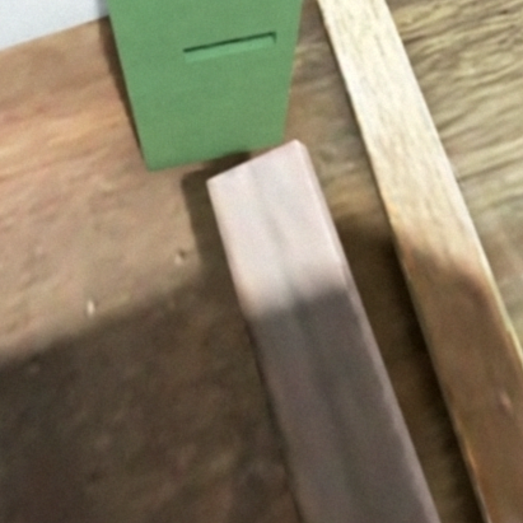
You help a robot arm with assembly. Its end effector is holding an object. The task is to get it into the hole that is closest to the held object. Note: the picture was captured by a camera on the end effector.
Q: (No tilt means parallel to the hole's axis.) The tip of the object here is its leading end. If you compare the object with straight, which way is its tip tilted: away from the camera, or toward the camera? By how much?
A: Toward the camera, 2 degrees
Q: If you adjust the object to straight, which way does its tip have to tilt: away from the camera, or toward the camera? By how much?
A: Away from the camera, 2 degrees
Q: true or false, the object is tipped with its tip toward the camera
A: true
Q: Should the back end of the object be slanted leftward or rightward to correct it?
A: It should be slanted leftward.
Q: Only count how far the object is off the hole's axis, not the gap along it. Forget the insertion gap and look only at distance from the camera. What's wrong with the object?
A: Too close to the camera.
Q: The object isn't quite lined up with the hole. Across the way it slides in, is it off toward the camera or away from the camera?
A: toward
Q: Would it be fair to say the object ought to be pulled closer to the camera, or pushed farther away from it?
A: pushed
